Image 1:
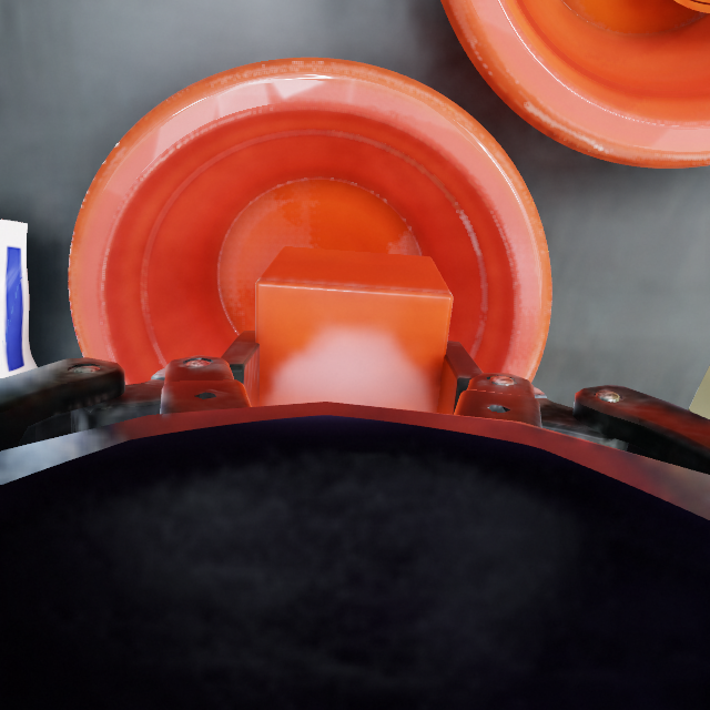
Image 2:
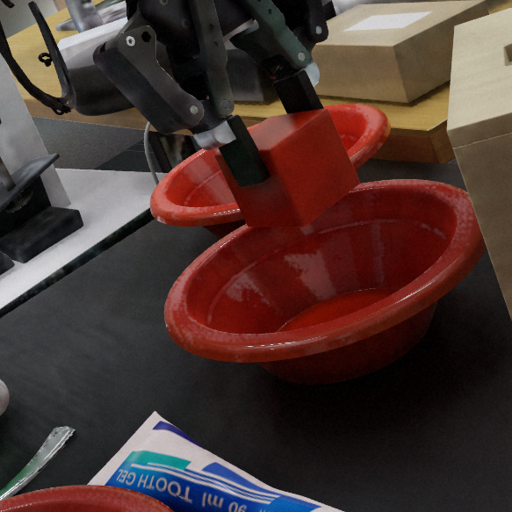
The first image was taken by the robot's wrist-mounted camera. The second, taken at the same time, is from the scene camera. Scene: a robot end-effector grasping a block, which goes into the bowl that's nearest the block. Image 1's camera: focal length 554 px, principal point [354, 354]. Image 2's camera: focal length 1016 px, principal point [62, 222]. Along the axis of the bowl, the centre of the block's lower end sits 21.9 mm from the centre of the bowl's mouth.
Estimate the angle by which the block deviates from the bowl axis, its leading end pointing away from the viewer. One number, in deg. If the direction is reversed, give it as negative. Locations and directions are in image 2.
-3
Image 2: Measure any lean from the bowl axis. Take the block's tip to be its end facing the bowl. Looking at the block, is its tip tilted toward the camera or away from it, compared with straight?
toward
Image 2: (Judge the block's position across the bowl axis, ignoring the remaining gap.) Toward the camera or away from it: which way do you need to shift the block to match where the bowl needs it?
Toward
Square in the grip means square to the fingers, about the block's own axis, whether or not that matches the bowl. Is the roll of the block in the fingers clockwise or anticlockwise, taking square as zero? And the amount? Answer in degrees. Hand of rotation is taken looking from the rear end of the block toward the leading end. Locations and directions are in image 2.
Clockwise, 1°
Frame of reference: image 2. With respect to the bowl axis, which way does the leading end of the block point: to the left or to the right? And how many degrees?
Right, 3°
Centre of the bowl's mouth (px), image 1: [311, 329]
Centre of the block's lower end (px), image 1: [352, 323]
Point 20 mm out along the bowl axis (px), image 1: [306, 352]
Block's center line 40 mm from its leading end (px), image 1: [348, 371]
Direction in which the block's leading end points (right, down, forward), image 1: [0.02, -0.36, 0.93]
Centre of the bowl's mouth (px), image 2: [315, 256]
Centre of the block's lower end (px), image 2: [303, 205]
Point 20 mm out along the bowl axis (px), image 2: [302, 223]
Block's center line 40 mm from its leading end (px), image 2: [273, 141]
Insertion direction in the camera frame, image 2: [0.41, 0.86, 0.30]
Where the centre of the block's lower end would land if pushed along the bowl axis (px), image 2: [317, 240]
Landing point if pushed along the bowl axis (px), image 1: [353, 300]
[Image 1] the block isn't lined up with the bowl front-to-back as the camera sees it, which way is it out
forward, toward the camera
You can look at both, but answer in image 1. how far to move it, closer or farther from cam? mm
farther, 13.4 mm
